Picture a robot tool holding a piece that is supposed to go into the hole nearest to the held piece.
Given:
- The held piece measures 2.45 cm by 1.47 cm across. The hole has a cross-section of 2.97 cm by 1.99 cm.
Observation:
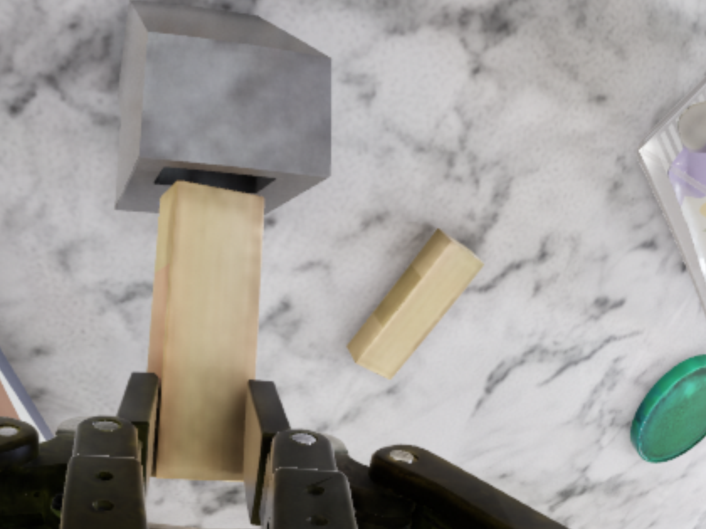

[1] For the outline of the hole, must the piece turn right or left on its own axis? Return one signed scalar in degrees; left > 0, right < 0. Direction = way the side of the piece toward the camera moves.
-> +8
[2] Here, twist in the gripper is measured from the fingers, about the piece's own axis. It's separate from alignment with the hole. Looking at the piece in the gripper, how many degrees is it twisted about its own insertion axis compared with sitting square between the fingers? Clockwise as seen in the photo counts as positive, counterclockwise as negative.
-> 18°
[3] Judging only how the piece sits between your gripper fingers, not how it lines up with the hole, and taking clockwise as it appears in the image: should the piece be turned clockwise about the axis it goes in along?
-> No
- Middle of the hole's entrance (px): (212,180)
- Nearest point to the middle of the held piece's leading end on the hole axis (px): (212,196)
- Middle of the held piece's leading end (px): (211,195)
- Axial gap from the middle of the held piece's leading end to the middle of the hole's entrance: 4 mm
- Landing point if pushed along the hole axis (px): (212,180)
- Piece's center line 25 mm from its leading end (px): (206,287)
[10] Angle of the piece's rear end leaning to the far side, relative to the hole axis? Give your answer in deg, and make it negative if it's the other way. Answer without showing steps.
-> -7
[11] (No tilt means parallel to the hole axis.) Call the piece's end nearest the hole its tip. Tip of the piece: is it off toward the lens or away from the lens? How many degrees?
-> Away from the lens, 7°
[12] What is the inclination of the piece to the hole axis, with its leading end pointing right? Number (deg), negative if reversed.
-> +1
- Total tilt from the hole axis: 7°
